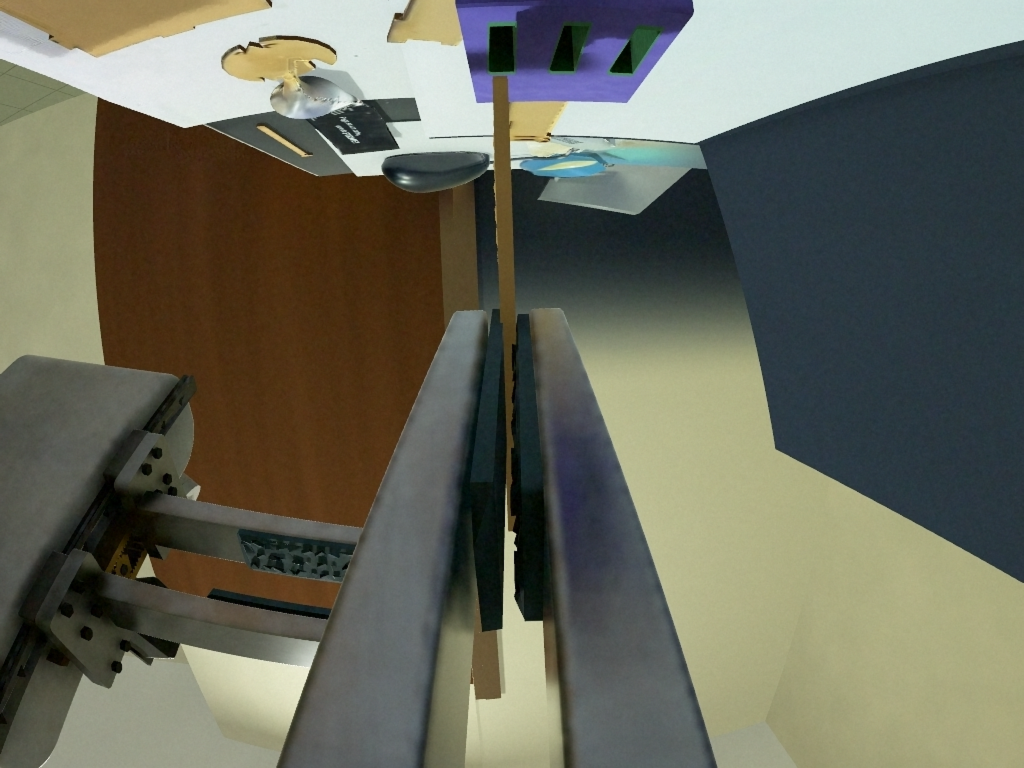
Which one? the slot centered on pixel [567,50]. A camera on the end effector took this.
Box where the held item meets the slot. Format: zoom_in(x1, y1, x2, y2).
zoom_in(160, 0, 790, 630)
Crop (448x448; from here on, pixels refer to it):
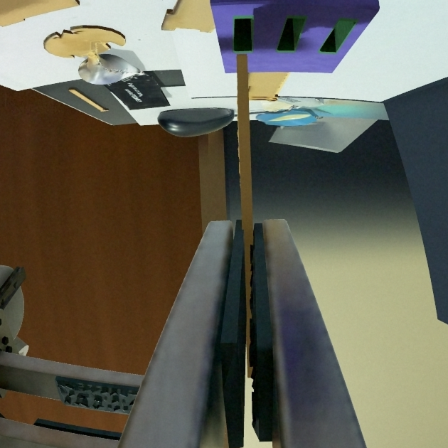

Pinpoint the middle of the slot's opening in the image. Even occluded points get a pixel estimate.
(289, 36)

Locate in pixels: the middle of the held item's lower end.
(241, 60)

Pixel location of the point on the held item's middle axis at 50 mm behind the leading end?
(247, 251)

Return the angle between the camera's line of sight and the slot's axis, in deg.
66.7°

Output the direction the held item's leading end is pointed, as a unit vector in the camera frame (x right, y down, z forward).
[-0.03, -0.97, -0.22]

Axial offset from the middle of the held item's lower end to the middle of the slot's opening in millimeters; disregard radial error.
8.8 mm

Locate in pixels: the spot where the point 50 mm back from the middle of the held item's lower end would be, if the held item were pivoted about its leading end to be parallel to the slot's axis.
(247, 251)

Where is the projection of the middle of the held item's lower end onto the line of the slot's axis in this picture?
(291, 64)

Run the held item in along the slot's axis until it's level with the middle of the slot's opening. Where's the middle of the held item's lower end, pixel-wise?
(240, 30)

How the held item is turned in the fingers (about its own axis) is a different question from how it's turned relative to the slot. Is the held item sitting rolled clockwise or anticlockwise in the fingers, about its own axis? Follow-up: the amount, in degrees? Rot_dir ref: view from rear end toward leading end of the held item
clockwise, 1.5°

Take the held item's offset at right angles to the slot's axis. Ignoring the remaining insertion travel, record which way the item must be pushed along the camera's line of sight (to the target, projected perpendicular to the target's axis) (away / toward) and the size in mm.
Away, 4.8 mm

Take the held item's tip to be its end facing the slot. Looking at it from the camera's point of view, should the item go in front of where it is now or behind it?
behind
